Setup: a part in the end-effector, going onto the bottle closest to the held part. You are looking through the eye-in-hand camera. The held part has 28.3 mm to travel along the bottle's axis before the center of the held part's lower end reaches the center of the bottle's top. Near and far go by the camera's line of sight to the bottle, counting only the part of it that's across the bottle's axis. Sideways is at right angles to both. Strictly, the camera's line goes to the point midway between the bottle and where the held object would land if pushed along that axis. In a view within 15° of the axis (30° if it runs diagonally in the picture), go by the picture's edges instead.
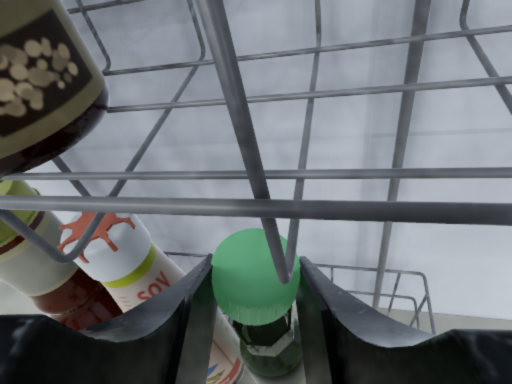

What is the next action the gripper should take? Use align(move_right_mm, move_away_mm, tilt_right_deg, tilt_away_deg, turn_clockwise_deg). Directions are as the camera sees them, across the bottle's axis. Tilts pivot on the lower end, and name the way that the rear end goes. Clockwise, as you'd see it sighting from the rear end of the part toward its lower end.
align(-2.4, -1.1, -10, 5, 0)
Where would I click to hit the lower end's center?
[255, 283]
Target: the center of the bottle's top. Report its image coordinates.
[262, 314]
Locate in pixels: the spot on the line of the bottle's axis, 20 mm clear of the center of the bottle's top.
[254, 296]
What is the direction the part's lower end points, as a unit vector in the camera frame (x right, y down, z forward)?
[-0.01, 0.70, 0.72]
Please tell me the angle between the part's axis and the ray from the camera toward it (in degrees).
28 degrees
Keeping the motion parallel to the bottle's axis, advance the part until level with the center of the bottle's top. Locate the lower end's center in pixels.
[266, 310]
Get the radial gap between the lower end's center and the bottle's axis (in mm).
3 mm
